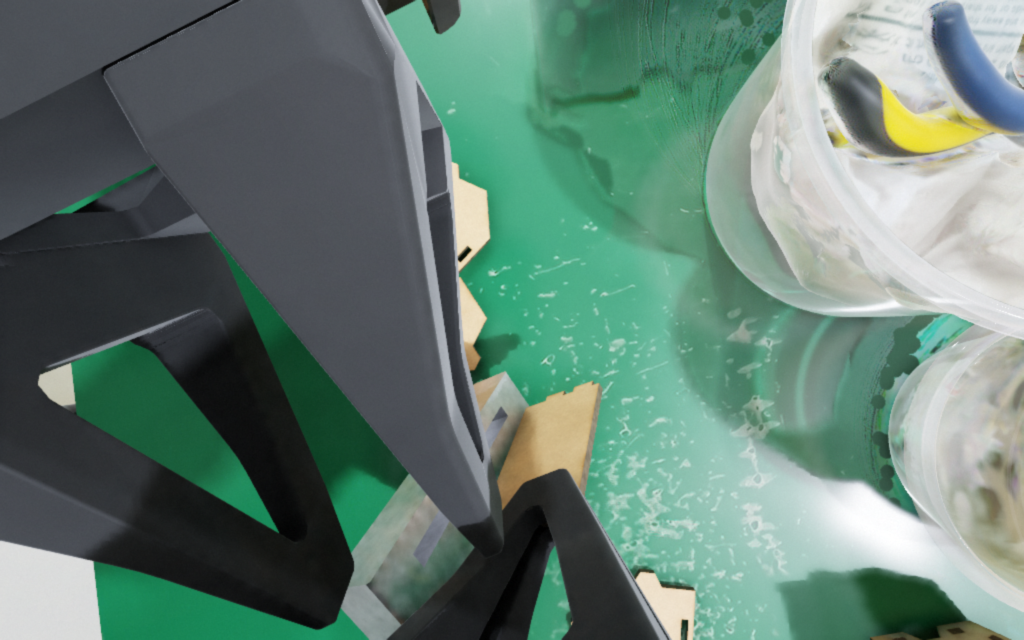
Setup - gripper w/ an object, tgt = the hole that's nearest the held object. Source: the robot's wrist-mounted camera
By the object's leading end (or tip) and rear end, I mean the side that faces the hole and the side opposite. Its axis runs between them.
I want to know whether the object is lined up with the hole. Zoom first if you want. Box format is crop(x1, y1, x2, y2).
crop(390, 330, 680, 620)
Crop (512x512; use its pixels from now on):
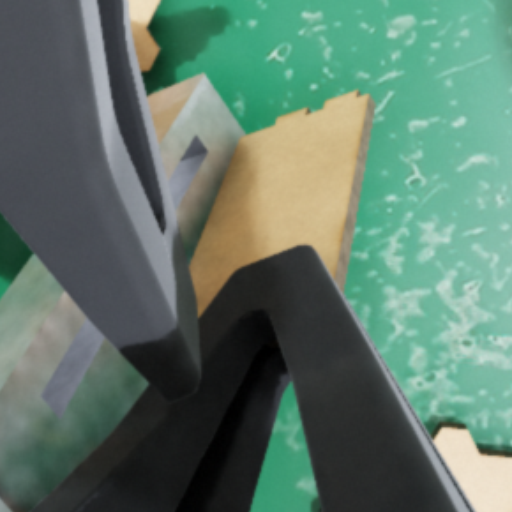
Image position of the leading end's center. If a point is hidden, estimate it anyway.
(209, 229)
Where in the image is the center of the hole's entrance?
(140, 250)
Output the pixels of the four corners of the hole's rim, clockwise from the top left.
(196, 133), (208, 151), (59, 419), (40, 395)
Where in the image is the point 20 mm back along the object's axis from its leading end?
(300, 204)
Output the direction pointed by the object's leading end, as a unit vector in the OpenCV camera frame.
[-0.81, 0.37, 0.45]
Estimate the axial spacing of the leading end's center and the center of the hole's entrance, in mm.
2.2
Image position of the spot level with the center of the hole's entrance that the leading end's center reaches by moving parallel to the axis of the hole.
(200, 232)
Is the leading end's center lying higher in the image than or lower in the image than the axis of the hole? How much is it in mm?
0.2 mm higher
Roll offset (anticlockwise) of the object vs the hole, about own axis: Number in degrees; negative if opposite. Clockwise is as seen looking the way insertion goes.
2
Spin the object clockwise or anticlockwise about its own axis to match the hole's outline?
clockwise
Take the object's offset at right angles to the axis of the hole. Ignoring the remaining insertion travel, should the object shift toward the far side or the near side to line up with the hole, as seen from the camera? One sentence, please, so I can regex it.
It should shift toward the near side.
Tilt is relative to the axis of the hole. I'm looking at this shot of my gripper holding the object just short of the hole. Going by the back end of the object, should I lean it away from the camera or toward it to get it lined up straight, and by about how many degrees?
Toward the camera, 4°
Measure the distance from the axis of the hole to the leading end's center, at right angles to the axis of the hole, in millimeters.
17.4
